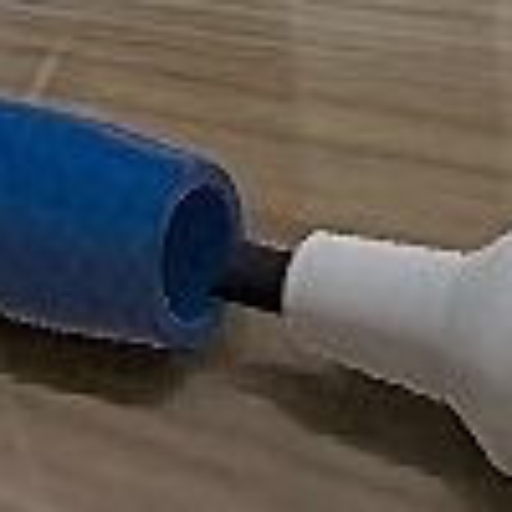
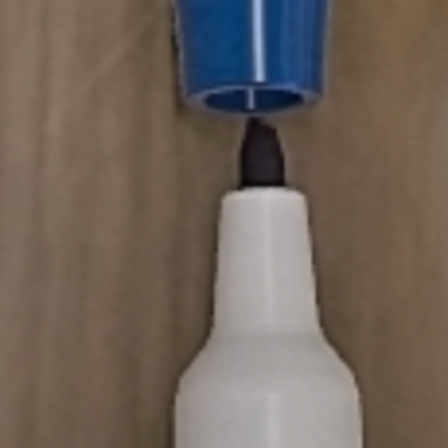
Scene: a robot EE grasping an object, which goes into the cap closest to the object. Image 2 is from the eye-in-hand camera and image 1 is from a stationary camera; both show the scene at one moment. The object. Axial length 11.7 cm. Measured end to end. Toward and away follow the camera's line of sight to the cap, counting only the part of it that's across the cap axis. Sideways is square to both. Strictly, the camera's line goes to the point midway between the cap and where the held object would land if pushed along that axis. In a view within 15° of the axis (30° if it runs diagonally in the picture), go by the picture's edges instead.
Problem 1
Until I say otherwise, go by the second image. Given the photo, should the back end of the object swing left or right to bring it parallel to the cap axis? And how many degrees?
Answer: 0.0 degrees

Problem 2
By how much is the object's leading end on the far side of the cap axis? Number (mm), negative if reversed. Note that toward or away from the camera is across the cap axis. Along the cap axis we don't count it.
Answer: 1.8

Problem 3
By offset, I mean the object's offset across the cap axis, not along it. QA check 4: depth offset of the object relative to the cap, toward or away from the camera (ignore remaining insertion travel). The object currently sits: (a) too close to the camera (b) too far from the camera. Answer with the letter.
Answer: b
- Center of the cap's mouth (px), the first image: (198, 253)
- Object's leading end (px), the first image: (210, 275)
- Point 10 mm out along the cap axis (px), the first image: (309, 282)
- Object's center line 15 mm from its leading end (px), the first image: (382, 321)
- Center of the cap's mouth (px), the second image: (253, 100)
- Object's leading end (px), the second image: (256, 111)
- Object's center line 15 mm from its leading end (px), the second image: (259, 262)
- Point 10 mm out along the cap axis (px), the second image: (255, 199)
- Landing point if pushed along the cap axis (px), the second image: (256, 104)
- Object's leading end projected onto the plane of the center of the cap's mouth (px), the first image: (202, 273)
